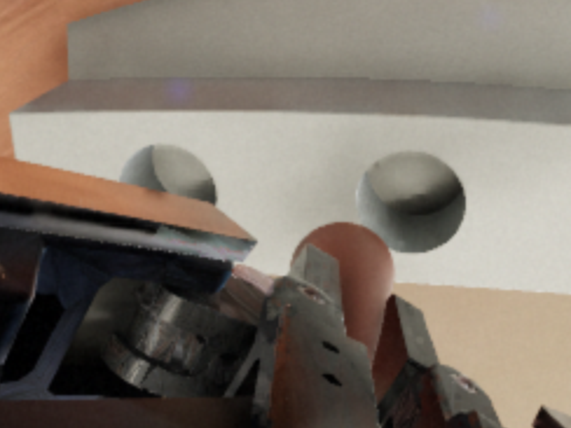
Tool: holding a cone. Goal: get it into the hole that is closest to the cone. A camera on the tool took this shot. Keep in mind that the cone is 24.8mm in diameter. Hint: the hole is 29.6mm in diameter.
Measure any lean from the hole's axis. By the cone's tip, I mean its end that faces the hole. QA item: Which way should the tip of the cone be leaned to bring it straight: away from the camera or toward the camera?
The tip should be leaned 13° toward the camera.
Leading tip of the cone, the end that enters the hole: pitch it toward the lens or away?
Toward the lens
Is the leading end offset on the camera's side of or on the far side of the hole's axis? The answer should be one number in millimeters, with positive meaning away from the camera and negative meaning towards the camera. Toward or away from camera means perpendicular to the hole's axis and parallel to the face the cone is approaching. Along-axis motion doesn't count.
+8.0
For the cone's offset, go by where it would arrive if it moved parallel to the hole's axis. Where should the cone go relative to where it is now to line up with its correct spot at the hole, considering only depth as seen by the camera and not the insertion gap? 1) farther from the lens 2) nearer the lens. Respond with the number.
2
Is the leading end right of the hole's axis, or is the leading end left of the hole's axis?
left
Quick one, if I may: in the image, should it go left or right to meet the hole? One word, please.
right
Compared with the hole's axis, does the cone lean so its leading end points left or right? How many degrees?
left, 7°
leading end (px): (342, 273)
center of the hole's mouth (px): (410, 203)
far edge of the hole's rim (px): (397, 251)
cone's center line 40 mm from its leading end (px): (346, 328)
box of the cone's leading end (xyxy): [289, 221, 394, 323]
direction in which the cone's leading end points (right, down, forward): [0.00, -0.32, 0.95]
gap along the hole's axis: 33.9 mm
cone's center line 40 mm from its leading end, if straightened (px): (311, 365)
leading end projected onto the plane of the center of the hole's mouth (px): (360, 218)
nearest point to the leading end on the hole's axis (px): (400, 257)
